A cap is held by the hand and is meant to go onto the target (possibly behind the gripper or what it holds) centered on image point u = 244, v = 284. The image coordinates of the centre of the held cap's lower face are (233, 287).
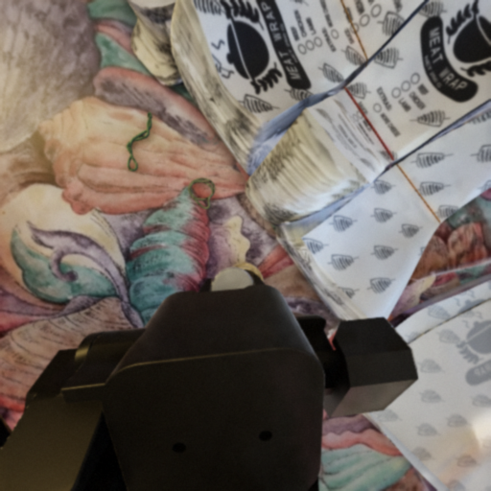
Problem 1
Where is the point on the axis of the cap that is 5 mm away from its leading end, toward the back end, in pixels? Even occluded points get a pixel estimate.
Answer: (232, 288)

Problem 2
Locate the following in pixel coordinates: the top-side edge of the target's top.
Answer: (244, 267)

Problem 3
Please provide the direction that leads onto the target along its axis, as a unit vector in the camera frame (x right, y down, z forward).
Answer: [-0.05, -0.04, 1.00]

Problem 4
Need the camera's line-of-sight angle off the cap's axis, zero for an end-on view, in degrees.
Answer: 16°

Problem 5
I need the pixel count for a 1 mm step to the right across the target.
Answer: 1.0

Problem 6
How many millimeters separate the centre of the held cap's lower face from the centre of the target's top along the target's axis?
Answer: Unclear when looking along the axis: probably 0 to 10 mm. A side view would settle it.

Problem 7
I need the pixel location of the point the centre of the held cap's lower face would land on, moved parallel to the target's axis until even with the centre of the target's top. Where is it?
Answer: (233, 286)

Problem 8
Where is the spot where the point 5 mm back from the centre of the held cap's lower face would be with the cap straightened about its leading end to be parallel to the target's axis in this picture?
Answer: (232, 288)

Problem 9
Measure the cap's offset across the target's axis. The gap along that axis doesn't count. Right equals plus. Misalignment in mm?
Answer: -10.9 mm

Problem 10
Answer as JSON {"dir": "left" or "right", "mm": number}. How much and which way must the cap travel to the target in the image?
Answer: {"dir": "right", "mm": 10.9}

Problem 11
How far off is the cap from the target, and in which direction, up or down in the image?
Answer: 1.8 mm down

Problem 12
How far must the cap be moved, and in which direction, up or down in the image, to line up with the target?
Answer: 1.8 mm up
